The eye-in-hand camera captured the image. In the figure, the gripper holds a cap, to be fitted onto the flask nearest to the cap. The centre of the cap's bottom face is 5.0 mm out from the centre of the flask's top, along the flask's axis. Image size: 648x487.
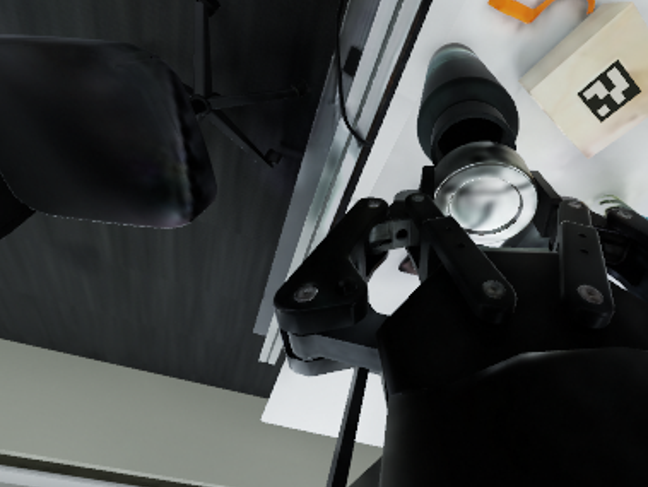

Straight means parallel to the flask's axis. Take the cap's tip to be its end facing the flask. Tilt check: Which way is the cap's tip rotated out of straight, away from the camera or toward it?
The tip is rotated 4° toward the camera.
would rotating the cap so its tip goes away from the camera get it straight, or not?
yes
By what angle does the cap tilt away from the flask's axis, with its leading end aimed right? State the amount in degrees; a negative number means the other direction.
0
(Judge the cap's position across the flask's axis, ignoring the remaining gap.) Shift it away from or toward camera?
Toward
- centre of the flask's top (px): [473, 153]
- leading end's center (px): [479, 183]
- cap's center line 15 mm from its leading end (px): [483, 200]
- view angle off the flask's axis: 27°
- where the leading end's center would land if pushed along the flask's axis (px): [478, 179]
